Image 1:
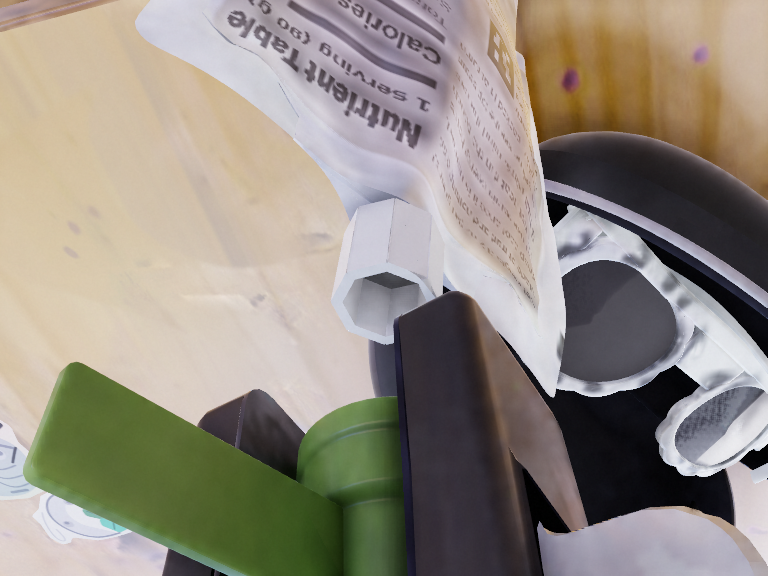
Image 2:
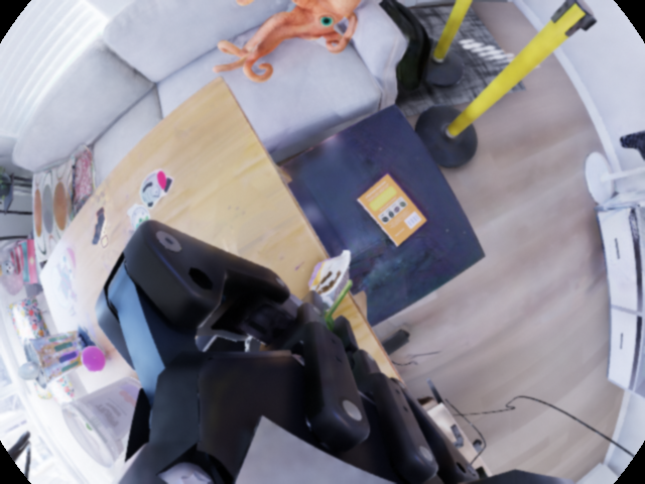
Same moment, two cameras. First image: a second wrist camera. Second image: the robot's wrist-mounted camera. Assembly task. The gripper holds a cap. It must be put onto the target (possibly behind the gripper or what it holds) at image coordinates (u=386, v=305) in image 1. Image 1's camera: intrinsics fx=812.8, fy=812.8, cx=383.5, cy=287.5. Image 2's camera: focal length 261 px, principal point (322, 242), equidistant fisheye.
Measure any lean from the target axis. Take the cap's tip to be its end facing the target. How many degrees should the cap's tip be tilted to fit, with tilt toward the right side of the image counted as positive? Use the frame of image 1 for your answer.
4°
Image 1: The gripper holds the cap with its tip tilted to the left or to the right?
The tip is tilted to the left.
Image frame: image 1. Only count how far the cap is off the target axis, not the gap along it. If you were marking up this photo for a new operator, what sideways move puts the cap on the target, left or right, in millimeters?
Left, 2.3 mm
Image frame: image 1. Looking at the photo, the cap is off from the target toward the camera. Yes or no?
No
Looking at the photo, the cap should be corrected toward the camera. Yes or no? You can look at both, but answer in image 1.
Yes
